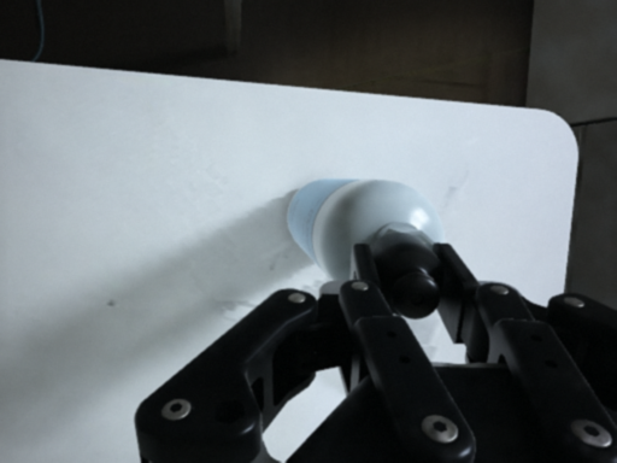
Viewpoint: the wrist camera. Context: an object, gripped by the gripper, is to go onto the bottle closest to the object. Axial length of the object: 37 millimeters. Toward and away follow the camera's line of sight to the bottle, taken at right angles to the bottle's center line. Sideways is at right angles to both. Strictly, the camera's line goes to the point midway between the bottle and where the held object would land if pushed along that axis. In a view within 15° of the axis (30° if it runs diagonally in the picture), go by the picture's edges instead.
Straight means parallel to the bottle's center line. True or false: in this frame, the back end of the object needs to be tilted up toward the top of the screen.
True
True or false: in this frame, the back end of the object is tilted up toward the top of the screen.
False
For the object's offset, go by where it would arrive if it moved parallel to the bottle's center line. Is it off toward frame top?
No
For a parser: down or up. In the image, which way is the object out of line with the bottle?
down
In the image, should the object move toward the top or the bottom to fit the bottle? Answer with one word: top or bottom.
top
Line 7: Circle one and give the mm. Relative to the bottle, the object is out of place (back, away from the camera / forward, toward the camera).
Forward, toward the camera, 8 mm
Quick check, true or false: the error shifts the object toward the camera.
True
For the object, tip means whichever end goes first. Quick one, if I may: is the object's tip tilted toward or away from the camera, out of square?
Away
